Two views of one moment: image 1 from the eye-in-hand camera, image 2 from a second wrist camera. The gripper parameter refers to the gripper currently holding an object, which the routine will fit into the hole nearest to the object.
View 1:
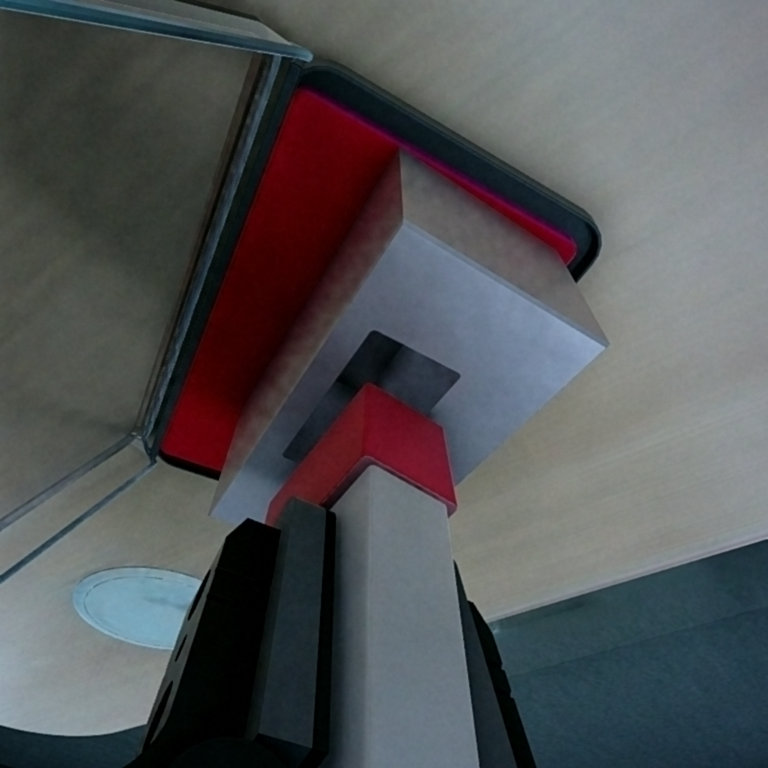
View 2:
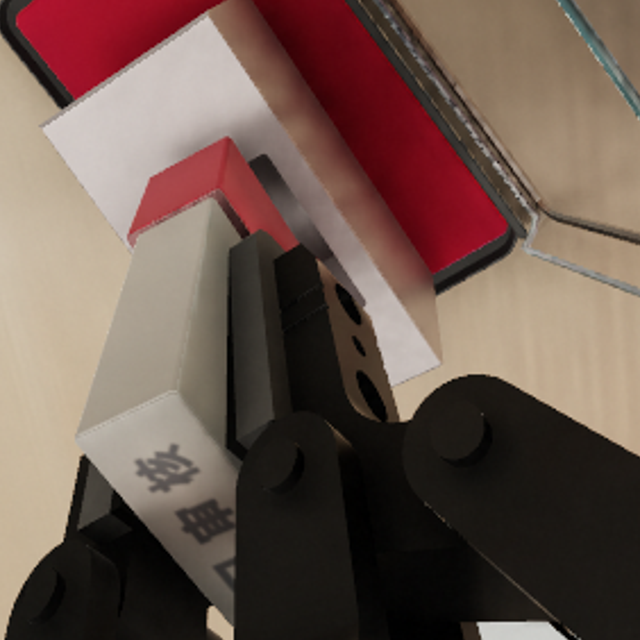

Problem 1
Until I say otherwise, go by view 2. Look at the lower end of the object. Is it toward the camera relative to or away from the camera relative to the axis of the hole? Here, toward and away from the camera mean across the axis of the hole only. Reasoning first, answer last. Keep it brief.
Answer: View 2: leading end at (237, 231), hole at (277, 251)
View 1: leading end at (352, 467), hole at (365, 418)
Let g be the gap along the axis, d the offset away from view 2's camera, and s the offset to the right in view 2
s ≈ -8.8 mm
In view 2 it looks -1.2 mm out along the axis: 0.47 g + 0.88 d + 0.06 s = -1.2
In view 1 it looks 10.1 mm out along the axis: 0.68 g - 0.1 d - 0.72 s = 10.1
Solving: g = 5.0 mm, d = -3.4 mm
Answer: toward

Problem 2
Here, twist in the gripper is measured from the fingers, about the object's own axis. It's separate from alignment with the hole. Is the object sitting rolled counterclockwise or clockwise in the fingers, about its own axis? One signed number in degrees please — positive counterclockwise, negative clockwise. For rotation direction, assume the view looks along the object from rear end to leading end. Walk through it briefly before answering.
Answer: Across its leading end, its midline runs from (198, 251) to (278, 210)
Square in the fingers, that would run from (201, 255) to (275, 206)
So it's rolled about 7° clockwise
Answer: -7

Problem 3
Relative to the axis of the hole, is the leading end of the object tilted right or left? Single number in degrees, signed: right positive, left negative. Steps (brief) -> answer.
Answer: Leading end at (237, 231)
50 mm back along its center line: (217, 424)
If it were straight, that would be at (161, 395)
The difference has a component of 62.4 px right
At about 7.7 px/mm, that's 62.4 / 7.7 = 8.1 mm
Its rear end leans asin(8.1 / 50) = 9° that way, so its leading end points left
Answer: -9

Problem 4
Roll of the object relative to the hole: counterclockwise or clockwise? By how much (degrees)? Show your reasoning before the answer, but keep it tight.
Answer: Across its leading end, its midline runs from (198, 251) to (278, 210)
Matched to the hole, that would run from (200, 253) to (276, 208)
So it's rolled about 4° clockwise
Answer: clockwise, 4 deg
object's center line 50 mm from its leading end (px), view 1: (335, 731)
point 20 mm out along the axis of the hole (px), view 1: (361, 499)
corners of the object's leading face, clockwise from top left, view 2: (147, 178), (229, 134), (324, 281), (245, 319)
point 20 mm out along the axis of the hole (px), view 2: (261, 302)
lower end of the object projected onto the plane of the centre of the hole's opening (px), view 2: (242, 221)
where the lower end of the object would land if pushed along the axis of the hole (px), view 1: (353, 450)
